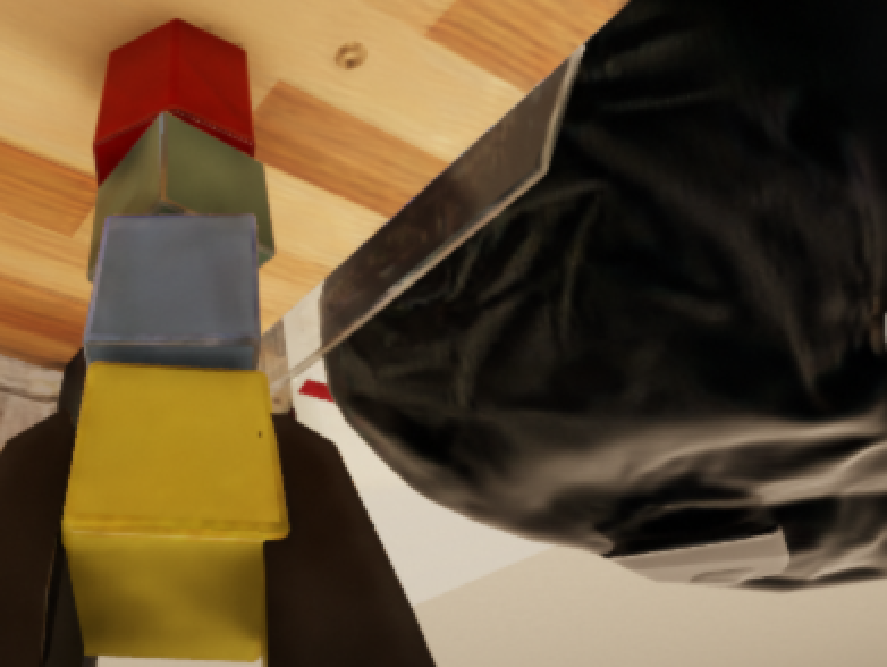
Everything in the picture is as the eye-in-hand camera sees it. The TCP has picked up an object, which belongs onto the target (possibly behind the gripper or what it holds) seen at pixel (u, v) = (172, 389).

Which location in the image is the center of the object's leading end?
(171, 426)

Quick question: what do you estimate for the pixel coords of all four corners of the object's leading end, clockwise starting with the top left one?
(88, 356), (268, 366), (245, 488), (84, 480)

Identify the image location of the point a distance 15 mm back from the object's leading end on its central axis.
(171, 506)

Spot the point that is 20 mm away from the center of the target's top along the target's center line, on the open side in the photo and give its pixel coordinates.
(173, 509)

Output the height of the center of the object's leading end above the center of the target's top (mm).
5.6

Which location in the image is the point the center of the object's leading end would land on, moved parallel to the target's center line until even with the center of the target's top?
(171, 396)

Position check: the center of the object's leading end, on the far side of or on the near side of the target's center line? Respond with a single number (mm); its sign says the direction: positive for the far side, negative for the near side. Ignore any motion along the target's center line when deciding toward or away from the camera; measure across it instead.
2.0

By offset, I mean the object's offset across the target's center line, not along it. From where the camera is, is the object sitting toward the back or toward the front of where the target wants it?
back

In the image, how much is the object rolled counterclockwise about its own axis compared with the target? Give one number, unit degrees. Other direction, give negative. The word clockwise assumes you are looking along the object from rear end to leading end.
-5

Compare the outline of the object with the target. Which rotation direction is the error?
Clockwise

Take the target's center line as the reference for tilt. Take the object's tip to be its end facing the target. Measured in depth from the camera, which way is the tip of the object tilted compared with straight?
Away from the camera

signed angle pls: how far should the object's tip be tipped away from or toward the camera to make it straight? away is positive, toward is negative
-14°

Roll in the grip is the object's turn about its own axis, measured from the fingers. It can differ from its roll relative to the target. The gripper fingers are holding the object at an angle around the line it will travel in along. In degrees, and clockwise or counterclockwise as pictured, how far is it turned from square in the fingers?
8 degrees, clockwise

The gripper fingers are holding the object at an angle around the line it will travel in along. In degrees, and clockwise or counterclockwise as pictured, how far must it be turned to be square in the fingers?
8 degrees, counterclockwise

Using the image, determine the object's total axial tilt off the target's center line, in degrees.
14
